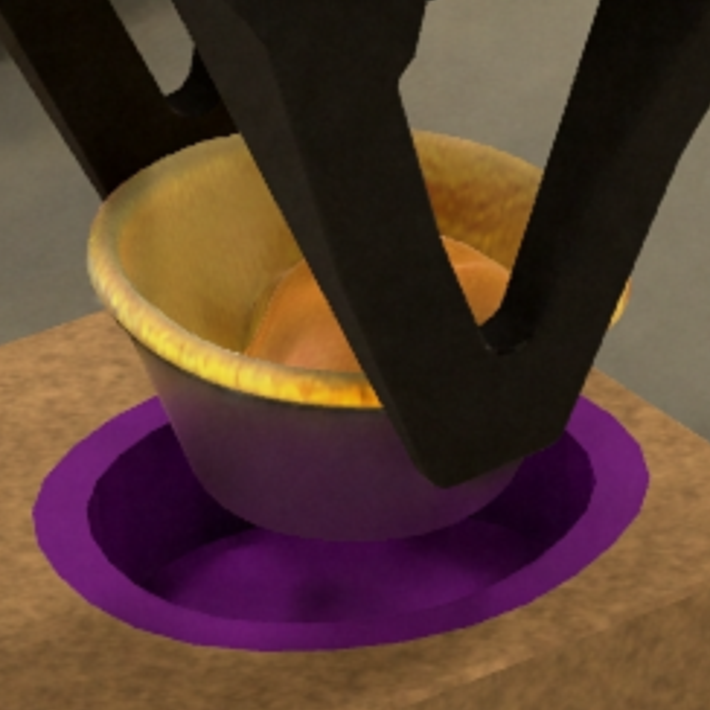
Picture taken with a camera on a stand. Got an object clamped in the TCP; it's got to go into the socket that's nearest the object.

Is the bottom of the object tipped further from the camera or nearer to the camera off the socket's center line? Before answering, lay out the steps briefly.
Bottom at (353, 468)
10 mm back along its center line: (356, 379)
If it were straight, that would be at (346, 378)
The difference has a component of 1.3 px nearer to the camera
At about 4.88 px/mm, that's 1.3 / 4.88 = 0.3 mm
Its top leans asin(0.3 / 10) = 2° that way, so its bottom points further from the camera
=> further

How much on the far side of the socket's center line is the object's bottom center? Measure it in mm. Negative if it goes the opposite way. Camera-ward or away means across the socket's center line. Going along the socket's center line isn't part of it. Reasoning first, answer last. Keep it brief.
Bottom at (353, 468), socket at (341, 496)
Gap along the axis ≈ 2.8 mm
Pushed straight in, it lands at (355, 493)
Its miss has a component of 1.6 px further from the camera
Scale that way ≈ 4.99 px/mm
Offset = 1.6 / 4.99 = 0.3 mm
=> 0.3

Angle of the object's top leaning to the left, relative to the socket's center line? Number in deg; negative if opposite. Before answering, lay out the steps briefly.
Bottom at (353, 468)
10 mm back along its center line: (356, 379)
If it were straight, that would be at (346, 378)
The difference has a component of 9.4 px to the right
At about 10.37 px/mm, that's 9.4 / 10.37 = 0.9 mm
Its top leans asin(0.9 / 10) = 5° that way, so its bottom points to the left
=> -5
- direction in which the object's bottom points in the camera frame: [-0.05, 0.88, 0.46]
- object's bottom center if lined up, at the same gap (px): (339, 471)
